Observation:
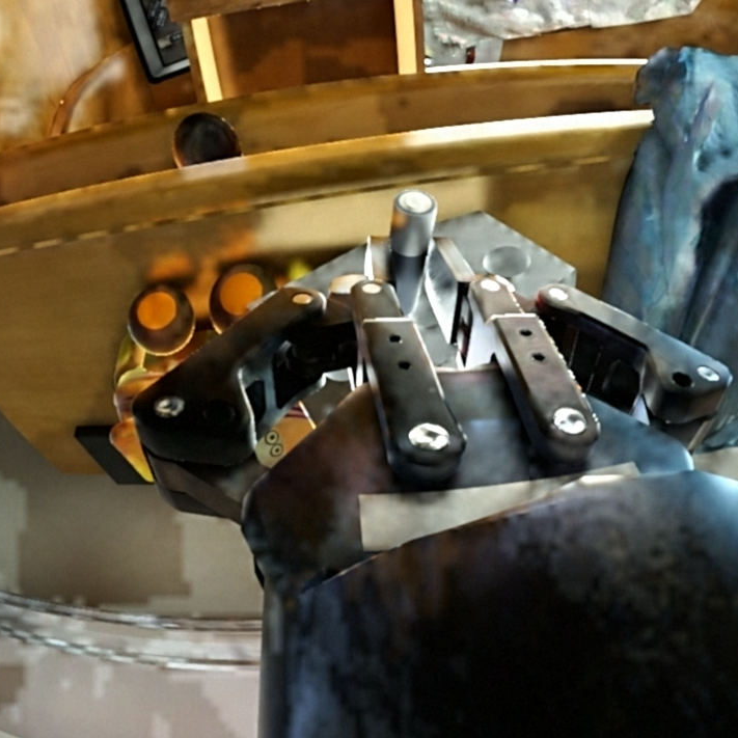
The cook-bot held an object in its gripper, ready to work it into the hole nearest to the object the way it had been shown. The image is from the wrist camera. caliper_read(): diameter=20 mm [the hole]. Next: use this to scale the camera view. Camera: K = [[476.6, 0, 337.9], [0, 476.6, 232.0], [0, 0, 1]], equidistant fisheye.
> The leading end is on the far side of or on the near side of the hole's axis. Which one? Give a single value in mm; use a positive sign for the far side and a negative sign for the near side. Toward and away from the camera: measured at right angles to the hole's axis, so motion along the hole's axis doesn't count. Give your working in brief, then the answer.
Leading end at [398, 303], hole at [433, 307]
Gap along the axis ≈ 4.0 mm
Pushed straight in, it lands at [400, 310]
Its miss has a component of 4.2 px to the far side
Scale that way ≈ 1.8 px/mm
Offset = 4.2 / 1.8 = 2.3 mm
Final answer: 2.3
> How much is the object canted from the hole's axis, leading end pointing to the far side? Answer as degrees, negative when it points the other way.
6
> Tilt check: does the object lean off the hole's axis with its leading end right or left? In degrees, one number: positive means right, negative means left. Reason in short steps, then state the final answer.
Leading end at [398, 303]
50 mm back along its center line: [415, 200]
If it were straight, that would be at [371, 195]
The difference has a component of 41.6 px right
At about 3.1 px/mm, that's 41.6 / 3.1 = 13.4 mm
Its rear end leans asin(13.4 / 50) = 16° that way, so its leading end points left
Final answer: -16
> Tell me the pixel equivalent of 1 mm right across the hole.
2.6
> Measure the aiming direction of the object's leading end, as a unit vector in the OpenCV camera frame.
[-0.02, 0.76, 0.65]
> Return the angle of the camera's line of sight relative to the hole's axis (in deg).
45°
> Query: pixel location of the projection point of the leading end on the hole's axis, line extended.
[431, 300]
